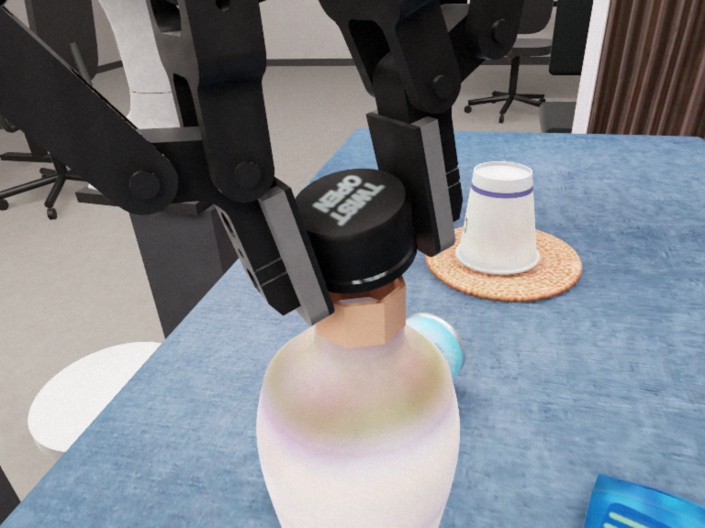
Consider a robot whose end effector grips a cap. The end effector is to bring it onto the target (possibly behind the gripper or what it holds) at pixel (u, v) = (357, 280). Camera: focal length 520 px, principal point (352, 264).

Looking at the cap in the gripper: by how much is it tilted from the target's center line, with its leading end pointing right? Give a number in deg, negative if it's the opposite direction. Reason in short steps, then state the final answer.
Leading end at (357, 251)
10 mm back along its center line: (350, 222)
If it were straight, that would be at (355, 217)
The difference has a component of 4.8 px left
At about 3.82 px/mm, that's 4.8 / 3.82 = 1.3 mm
Its top leans asin(1.3 / 10) = 7° that way, so its leading end points right
So: 7

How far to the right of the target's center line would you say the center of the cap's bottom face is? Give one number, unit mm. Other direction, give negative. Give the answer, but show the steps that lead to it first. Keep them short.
Leading end at (357, 251), target at (357, 280)
Gap along the axis ≈ 9.3 mm
Pushed straight on, it lands at (358, 280)
Its miss has a component of 0.7 px right
Scale that way ≈ 3.55 px/mm
Offset = 0.7 / 3.55 = 0.2 mm
So: 0.2

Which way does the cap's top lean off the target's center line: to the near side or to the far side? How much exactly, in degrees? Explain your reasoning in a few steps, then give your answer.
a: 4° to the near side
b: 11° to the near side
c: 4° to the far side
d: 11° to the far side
Leading end at (357, 251)
10 mm back along its center line: (350, 222)
If it were straight, that would be at (355, 217)
The difference has a component of 3.0 px to the near side
At about 1.62 px/mm, that's 3.0 / 1.62 = 1.9 mm
Its top leans asin(1.9 / 10) = 11° that way, so its leading end points to the far side
So: b
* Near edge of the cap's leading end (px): (360, 292)
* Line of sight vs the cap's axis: 51°
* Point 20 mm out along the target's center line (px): (354, 215)
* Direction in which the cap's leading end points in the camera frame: [0.17, 0.74, 0.65]
